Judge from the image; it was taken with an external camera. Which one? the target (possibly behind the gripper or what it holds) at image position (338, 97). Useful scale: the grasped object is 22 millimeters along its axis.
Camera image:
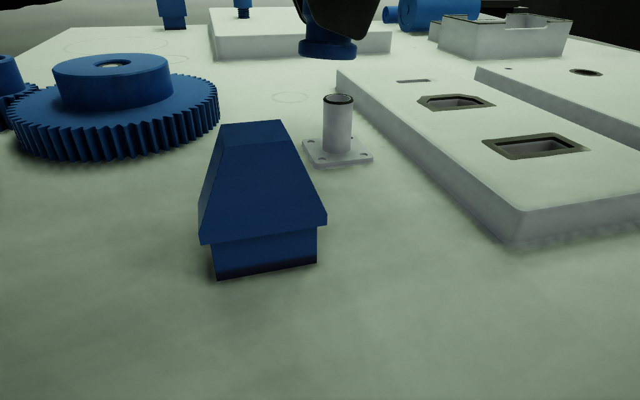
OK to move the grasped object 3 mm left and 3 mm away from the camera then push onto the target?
Not yet. That move goes the wrong way. Tilt the grasped object's rear end 3 degrees left and 7 degrees towards the camera, pivoting on its leading end. Move the grasped object 3 mm right and 3 mm away from the camera. Then guide it straight on.
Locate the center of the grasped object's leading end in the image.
(327, 57)
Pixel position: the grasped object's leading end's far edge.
(327, 55)
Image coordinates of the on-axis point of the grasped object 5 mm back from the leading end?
(328, 35)
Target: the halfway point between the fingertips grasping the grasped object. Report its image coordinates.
(329, 30)
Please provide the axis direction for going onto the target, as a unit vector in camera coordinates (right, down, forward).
[-0.01, 0.84, 0.53]
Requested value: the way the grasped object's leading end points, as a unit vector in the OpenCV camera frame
[-0.07, 0.90, 0.43]
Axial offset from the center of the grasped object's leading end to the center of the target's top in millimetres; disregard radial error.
11 mm
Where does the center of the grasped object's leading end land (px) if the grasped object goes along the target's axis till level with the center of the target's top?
(326, 100)
